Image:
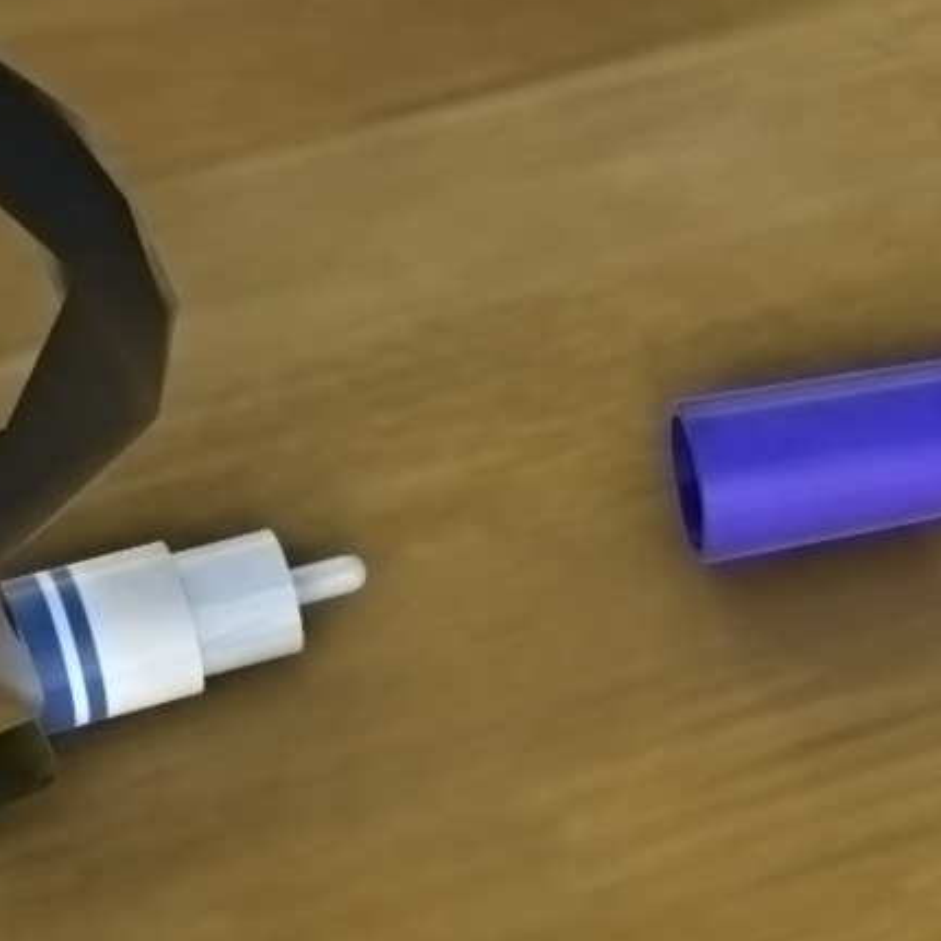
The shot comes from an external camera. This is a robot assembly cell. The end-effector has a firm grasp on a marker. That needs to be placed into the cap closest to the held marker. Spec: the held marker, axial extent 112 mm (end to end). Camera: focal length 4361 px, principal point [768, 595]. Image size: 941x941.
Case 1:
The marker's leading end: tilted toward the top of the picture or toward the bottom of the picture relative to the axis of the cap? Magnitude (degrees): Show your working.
Leading end at [366, 568]
20 mm back along its center line: [152, 625]
If it were straight, that would be at [146, 607]
The difference has a component of 18.4 px toward the bottom of the picture
At about 11.16 px/mm, that's 18.4 / 11.16 = 1.6 mm
Its back end leans asin(1.6 / 20) = 5° that way, so its leading end points toward the top of the picture
Answer: 5° up
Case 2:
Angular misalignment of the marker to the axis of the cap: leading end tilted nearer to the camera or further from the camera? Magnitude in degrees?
6° further
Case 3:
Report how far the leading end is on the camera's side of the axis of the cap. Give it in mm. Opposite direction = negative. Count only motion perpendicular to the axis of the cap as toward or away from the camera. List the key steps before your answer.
Leading end at [366, 568], cap at [687, 482]
Gap along the axis ≈ 30.2 mm
Pushed straight in, it lands at [690, 510]
Its miss has a component of 2.2 px further from the camera
Scale that way ≈ 1.63 px/mm
Offset = 2.2 / 1.63 = 1.3 mm
Answer: -1.3
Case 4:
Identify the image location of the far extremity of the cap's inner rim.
[677, 484]
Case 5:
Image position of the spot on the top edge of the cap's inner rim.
[675, 413]
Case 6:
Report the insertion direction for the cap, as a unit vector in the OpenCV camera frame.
[0.97, -0.18, 0.16]
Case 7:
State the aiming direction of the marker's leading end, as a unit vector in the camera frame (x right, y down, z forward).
[0.93, -0.26, 0.26]
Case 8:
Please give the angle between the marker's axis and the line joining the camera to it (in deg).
80
